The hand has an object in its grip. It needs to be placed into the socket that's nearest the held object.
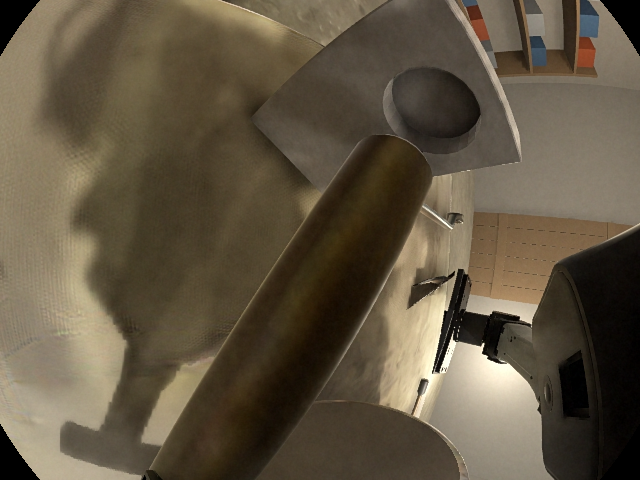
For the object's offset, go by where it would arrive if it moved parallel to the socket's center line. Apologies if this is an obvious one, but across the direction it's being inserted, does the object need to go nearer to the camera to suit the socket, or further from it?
nearer
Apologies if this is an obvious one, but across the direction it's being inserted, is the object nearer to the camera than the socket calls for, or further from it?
further
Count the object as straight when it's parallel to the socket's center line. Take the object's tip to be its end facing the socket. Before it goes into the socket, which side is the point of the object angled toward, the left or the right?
It's angled toward the right.
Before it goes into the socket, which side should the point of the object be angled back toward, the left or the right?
It should be angled back toward the left.
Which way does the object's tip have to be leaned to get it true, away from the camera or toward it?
Away
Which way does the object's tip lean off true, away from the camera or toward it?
Toward
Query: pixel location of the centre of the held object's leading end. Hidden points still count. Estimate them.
(395, 162)
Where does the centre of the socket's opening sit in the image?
(430, 113)
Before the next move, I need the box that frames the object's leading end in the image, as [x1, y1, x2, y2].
[360, 131, 432, 189]
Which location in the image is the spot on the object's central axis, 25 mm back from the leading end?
(363, 219)
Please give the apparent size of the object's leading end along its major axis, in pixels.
78
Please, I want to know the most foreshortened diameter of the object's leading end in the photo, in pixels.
50
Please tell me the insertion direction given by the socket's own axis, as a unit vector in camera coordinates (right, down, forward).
[0.48, -0.79, 0.39]
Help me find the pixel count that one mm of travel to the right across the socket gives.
3.1
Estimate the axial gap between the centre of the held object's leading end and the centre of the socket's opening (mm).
10.5
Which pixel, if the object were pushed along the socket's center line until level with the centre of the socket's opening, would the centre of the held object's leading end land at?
(403, 145)
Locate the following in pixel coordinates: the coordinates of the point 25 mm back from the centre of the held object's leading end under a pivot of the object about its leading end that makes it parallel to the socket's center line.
(368, 217)
